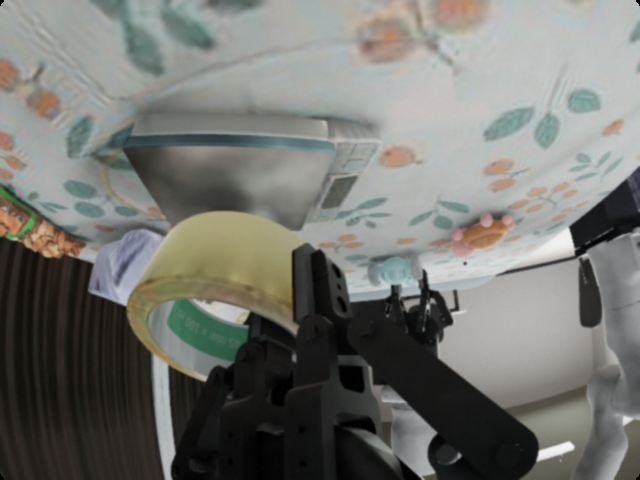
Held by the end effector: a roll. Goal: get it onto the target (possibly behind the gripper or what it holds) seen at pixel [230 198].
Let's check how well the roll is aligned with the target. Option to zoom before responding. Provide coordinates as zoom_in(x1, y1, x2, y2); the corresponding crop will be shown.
zoom_in(30, 70, 400, 440)
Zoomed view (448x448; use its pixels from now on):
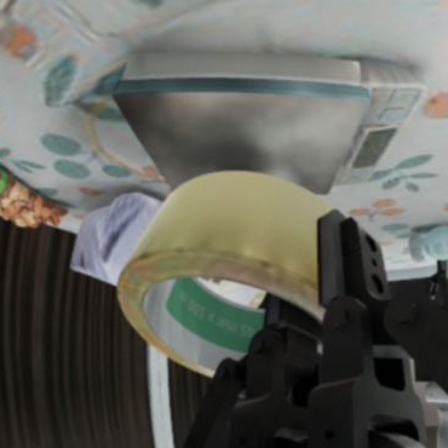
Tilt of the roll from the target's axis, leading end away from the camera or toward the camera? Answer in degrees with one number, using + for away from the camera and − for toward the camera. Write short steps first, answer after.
If it were straight, the roll would be seen about 81° from end-on
It's seen about 49° from end-on
Its back end leans 81 - 49 = 32° toward the camera, so its leading end points away from the camera
Answer: 32
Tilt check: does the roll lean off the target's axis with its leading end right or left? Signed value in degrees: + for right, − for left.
12
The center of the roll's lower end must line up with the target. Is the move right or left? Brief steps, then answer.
Leading end at (254,262), target at (242,155)
Gap along the axis ≈ 46.7 mm
Pushed straight on, it lands at (258,170)
Its miss has a component of 17.1 px right
Scale that way ≈ 2.02 px/mm
Offset = 17.1 / 2.02 = 8.5 mm
Answer: left
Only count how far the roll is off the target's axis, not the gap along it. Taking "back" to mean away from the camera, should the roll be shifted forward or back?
forward
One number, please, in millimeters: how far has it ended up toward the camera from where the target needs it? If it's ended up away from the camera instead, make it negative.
-15.5 mm
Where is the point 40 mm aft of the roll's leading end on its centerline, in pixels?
(236,335)
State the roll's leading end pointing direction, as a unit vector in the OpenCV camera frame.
[-0.01, -0.60, 0.80]
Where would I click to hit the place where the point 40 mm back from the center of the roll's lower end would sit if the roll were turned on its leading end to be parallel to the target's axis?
(255,347)
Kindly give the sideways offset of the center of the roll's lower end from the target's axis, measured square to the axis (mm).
17.7 mm
